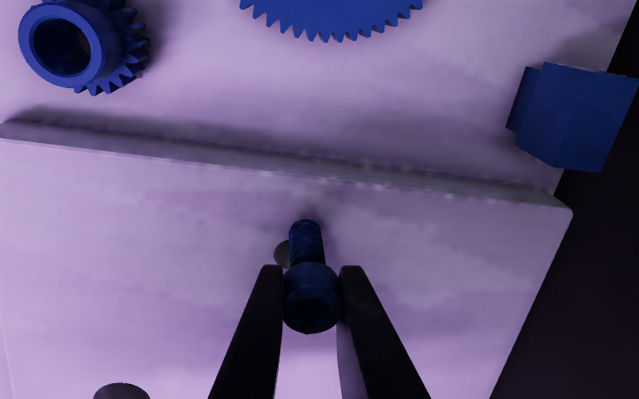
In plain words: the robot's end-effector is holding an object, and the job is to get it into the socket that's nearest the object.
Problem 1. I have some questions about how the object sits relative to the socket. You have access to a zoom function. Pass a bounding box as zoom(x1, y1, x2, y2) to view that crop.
zoom(200, 140, 400, 340)
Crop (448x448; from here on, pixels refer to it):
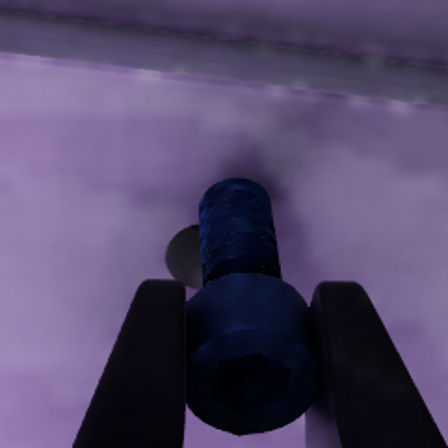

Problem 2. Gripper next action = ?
Swing the object's back end 4° nearer to the camera, pivoting on its leading end. Move the object 0.0040 m to the left and 0.0076 m further from the camera. Then guide it straight in.

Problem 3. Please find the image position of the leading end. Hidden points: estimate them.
[234, 205]

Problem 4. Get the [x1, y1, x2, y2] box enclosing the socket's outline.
[166, 224, 242, 289]

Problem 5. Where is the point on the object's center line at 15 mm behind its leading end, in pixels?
[241, 288]

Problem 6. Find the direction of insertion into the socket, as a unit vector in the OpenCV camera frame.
[-0.09, -0.42, 0.90]

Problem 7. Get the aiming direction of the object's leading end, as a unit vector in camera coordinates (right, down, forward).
[-0.08, -0.49, 0.87]

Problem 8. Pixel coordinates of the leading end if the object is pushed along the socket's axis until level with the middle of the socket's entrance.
[233, 198]

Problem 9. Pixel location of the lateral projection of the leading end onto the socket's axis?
[204, 264]

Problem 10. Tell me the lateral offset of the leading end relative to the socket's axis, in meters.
0.0086
